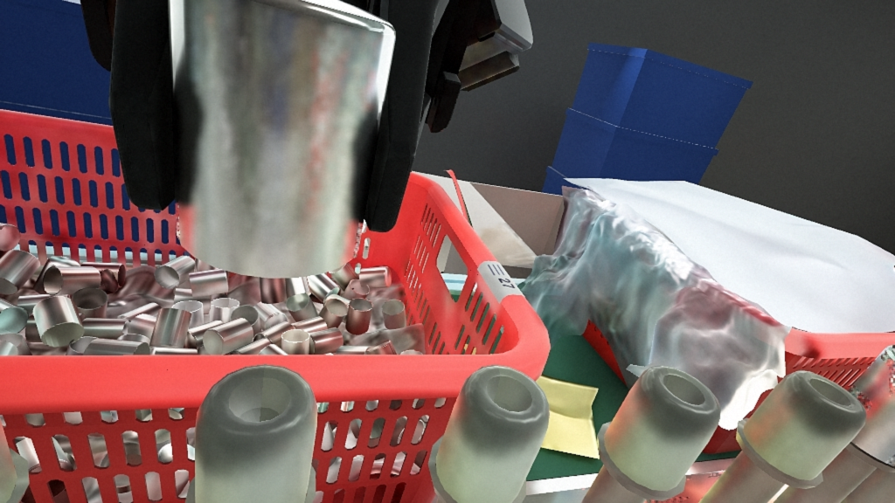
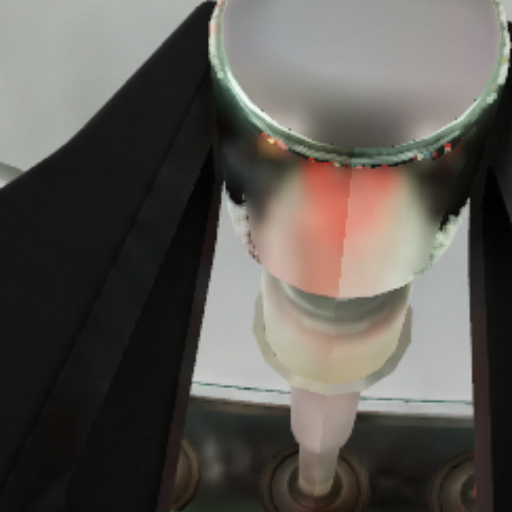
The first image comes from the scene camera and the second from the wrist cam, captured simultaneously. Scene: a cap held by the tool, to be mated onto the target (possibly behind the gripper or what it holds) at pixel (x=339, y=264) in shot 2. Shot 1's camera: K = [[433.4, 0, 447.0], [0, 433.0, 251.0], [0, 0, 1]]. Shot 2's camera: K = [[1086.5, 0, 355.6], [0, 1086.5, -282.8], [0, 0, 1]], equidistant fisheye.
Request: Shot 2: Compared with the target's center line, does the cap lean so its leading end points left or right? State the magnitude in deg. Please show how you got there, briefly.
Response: Leading end at [345, 188]
30 mm back along its center line: [360, 40]
If it were straight, that would be at [361, 49]
The difference has a component of 2.4 px left
At about 11.81 px/mm, that's 2.4 / 11.81 = 0.2 mm
Its back end leans asin(0.2 / 30) = 0° that way
Answer: 0°
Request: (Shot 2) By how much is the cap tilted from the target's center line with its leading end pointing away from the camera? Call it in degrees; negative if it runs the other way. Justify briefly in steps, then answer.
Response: If it were straight, the cap would be seen about 24° from end-on
It's seen about 25° from end-on
Its back end leans 25 - 24 = 1° away from the camera, so its leading end points toward the camera
Answer: -1
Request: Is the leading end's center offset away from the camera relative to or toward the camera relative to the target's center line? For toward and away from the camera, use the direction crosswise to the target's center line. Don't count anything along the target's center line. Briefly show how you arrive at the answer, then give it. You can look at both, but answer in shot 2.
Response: Shot 2: leading end at [345, 188], target at [339, 264]
Shot 1: leading end at [275, 232], target at [261, 395]
Let g be the gap along the axis, d the offset away from shot 2's camera, and s the offset to the right in shot 2
s ≈ -0.3 mm
In shot 2 it looks 8.4 mm out along the axis: 0.33 g + 0.94 d = 8.4
In shot 1 it looks 23.7 mm out along the axis: 0.7 g - 0.71 d + 0.06 s = 23.7
Solving: g = 31.7 mm, d = -2.2 mm
Answer: toward
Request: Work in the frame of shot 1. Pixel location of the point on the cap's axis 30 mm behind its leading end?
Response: [291, 15]
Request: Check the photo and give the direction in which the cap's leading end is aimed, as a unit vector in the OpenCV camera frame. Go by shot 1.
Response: [-0.24, 0.86, 0.44]
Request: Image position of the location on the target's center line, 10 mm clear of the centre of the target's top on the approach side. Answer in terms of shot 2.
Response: [342, 239]
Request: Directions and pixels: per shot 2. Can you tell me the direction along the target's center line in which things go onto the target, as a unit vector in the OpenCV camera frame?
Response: [-0.05, 0.74, 0.67]
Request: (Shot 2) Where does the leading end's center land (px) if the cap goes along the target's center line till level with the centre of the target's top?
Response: [335, 279]
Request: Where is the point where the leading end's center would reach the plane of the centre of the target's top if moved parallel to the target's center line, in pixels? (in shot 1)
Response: [264, 386]
